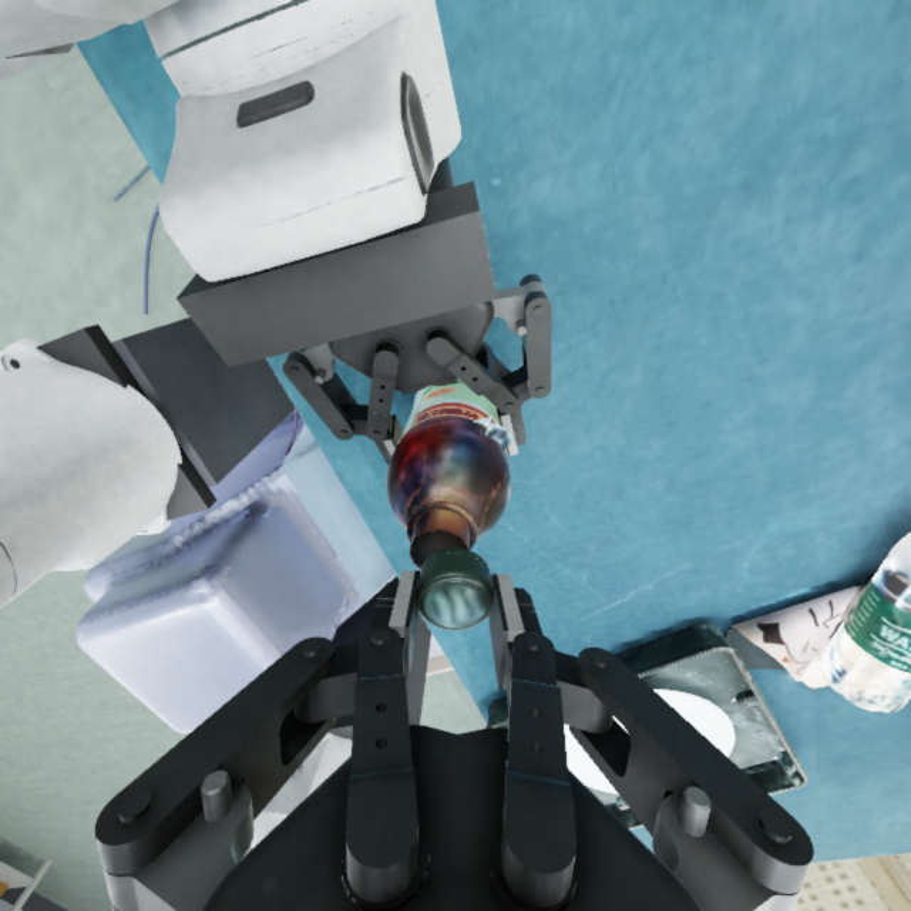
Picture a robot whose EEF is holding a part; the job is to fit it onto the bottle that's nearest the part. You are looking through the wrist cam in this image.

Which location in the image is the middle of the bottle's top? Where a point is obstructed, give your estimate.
x=439, y=553

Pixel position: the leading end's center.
x=455, y=576

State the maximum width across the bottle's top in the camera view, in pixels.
59

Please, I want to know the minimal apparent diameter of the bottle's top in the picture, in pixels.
46

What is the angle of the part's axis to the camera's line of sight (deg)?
42

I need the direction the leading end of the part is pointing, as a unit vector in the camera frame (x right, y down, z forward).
[0.00, -0.45, 0.89]

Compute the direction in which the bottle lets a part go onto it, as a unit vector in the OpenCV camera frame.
[0.06, -0.46, 0.89]

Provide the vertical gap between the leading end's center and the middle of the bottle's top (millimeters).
11.1

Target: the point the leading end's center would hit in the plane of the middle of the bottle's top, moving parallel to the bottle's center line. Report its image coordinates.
x=456, y=557

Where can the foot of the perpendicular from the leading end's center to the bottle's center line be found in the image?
x=436, y=571

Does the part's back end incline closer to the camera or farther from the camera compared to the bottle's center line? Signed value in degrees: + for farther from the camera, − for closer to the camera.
-1

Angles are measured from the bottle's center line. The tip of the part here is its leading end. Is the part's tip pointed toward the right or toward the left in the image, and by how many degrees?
Toward the left, 3°

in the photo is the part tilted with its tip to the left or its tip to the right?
left

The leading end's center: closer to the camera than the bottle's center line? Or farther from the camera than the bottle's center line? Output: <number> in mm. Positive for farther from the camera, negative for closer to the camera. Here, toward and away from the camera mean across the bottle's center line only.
1.5

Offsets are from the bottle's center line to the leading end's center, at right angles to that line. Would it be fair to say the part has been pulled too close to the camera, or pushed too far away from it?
pushed
